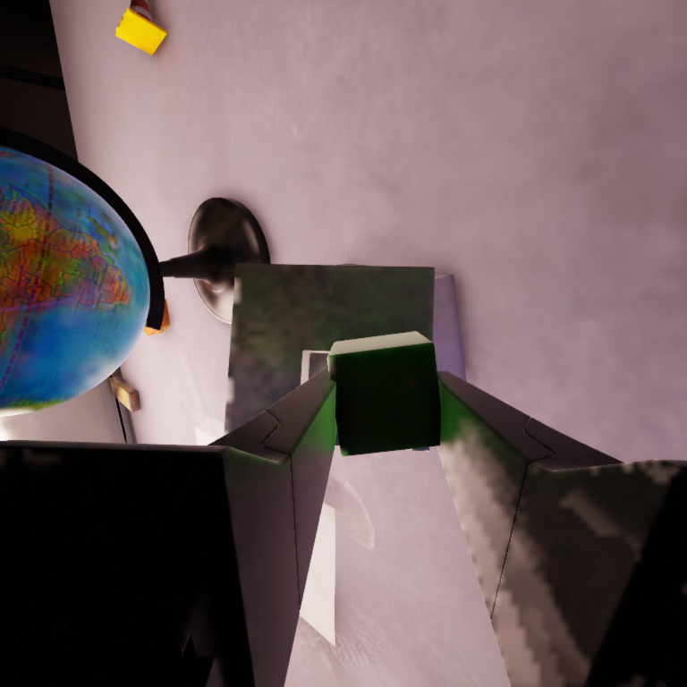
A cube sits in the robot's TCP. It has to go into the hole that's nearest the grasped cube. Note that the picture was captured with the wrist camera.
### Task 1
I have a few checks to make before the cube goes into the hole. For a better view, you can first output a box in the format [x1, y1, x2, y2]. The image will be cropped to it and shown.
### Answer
[230, 280, 500, 550]
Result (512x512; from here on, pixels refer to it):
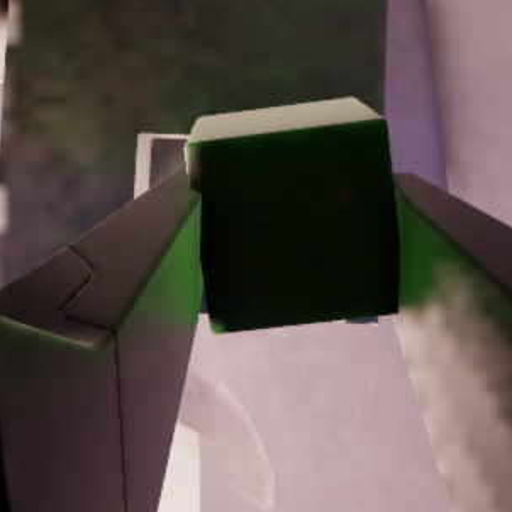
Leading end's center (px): (285, 184)
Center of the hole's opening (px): (198, 200)
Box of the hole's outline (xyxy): [130, 133, 266, 270]
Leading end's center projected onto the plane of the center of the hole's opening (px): (285, 183)
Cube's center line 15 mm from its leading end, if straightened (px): (285, 184)
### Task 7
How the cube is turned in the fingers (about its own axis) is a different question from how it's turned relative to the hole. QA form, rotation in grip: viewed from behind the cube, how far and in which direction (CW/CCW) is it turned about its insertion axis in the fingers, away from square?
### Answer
9° CCW
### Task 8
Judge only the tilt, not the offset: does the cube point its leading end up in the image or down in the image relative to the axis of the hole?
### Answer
Up
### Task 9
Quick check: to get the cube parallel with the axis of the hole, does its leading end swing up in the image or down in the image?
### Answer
Down
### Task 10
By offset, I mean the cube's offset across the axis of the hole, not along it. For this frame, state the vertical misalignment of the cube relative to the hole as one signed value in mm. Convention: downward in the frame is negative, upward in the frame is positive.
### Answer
+3.6 mm
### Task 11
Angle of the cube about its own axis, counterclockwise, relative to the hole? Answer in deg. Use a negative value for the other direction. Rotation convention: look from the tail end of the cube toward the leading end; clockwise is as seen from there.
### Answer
10
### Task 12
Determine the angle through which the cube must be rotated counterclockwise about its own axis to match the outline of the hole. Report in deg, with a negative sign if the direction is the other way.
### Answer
-10
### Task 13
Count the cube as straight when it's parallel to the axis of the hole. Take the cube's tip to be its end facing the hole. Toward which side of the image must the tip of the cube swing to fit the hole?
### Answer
Right
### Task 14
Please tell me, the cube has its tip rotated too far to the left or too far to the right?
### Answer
Too far to the left.
